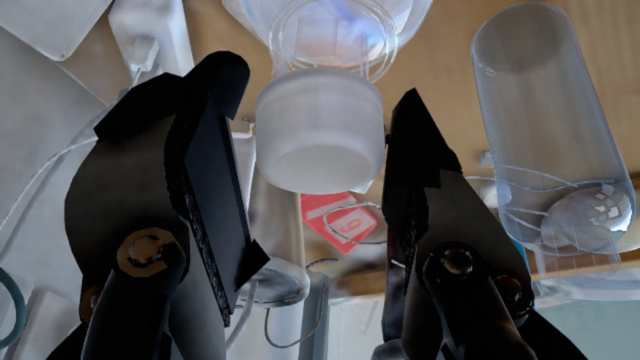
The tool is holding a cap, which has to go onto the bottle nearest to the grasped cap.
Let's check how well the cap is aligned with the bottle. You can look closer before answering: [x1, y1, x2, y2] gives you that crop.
[220, 20, 390, 190]
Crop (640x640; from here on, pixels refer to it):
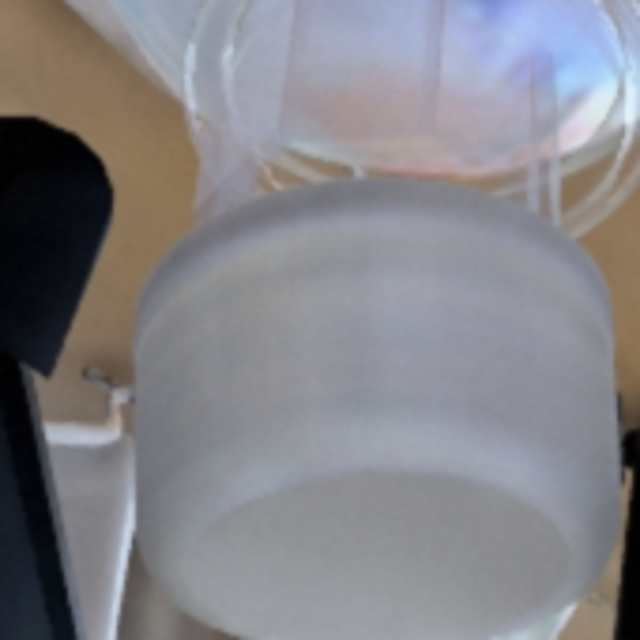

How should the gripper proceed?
Swing the cap's back end 5 deg to the left and 9 deg nearer to the camera, pivoting on its leading end. Then guide it straight on.

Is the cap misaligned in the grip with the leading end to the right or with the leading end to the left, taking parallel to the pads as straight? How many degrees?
0 deg

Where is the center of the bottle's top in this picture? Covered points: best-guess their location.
[377, 257]

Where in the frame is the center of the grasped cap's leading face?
[373, 321]

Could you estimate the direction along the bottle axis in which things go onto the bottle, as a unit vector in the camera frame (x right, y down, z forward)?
[0.06, -0.81, 0.58]

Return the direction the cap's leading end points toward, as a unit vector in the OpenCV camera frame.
[-0.02, -0.90, 0.44]

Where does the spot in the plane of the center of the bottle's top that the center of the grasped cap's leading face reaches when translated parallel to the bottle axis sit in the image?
[378, 257]

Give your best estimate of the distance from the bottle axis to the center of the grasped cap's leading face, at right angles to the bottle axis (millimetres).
0.1 mm
